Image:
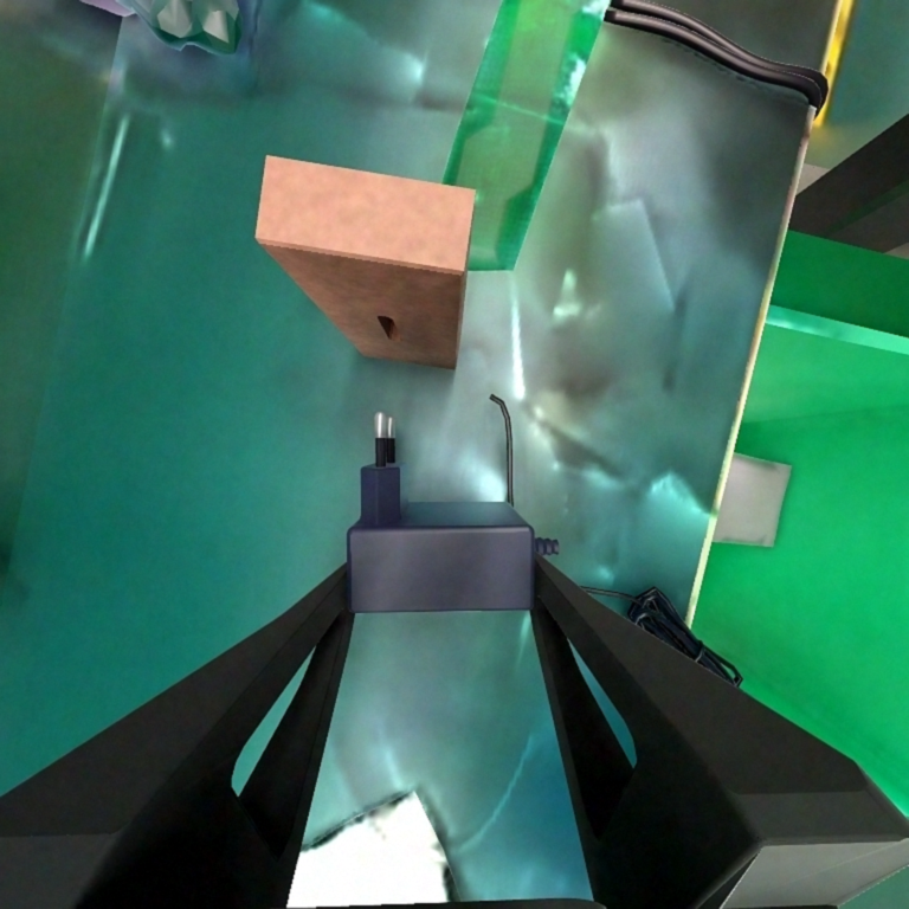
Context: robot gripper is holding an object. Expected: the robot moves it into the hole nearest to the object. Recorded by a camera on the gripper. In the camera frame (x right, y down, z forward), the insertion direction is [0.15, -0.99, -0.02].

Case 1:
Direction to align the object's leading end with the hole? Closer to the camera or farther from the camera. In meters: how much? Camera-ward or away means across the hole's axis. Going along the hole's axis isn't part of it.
Closer, 0.002 m

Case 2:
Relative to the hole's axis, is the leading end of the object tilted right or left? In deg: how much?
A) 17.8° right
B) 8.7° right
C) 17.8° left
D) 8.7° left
D

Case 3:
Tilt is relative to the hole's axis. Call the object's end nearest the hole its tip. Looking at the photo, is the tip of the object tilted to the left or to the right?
To the left.

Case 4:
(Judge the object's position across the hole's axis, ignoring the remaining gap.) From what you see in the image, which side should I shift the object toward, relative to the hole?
The left

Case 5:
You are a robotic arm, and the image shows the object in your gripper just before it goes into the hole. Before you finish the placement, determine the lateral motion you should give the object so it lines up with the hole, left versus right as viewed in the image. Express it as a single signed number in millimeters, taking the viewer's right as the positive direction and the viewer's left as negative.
-2 mm

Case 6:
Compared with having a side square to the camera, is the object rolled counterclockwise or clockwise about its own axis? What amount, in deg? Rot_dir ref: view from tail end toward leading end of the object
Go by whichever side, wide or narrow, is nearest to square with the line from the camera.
Counterclockwise, 11.1°
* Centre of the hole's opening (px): [390, 330]
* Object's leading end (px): [385, 414]
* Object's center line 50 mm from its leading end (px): [387, 545]
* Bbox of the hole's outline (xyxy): [377, 316, 402, 341]
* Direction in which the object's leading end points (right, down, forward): [0.00, -1.00, -0.04]
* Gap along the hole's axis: 0.030 m
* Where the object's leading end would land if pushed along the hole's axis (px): [397, 333]
